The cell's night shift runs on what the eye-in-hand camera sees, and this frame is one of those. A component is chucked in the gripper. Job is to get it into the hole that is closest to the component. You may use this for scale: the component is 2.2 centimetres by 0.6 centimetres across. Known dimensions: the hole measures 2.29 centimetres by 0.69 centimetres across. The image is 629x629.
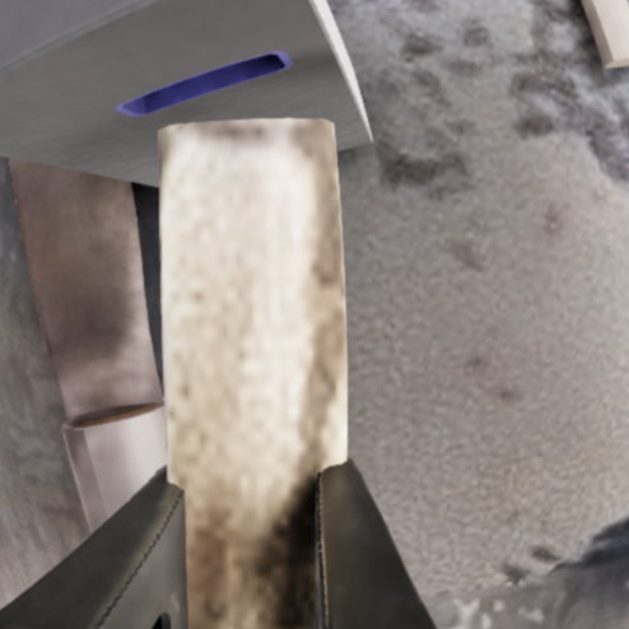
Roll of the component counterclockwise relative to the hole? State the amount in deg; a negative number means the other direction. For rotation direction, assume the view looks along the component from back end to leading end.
-18
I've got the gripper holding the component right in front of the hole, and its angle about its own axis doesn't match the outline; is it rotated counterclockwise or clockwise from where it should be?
It's rotated 18° clockwise from where it should be.
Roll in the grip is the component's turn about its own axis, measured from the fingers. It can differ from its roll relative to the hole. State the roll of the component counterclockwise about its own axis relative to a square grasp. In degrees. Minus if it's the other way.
-7
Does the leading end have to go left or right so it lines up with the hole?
Left
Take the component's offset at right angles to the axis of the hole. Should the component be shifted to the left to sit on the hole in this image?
Yes
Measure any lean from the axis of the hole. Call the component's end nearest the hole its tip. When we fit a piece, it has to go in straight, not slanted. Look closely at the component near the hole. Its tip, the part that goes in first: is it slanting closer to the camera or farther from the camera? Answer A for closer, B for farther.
B
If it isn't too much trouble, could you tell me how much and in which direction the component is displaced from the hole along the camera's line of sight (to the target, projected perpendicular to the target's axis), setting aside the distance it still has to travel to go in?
3 mm toward the camera
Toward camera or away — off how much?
3 mm toward the camera.
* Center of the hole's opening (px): [201, 85]
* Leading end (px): [246, 127]
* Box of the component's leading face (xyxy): [158, 118, 332, 138]
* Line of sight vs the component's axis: 71 degrees
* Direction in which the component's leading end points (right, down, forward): [-0.03, -1.00, 0.08]
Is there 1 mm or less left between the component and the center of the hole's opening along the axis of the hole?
No
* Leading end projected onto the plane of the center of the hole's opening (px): [233, 71]
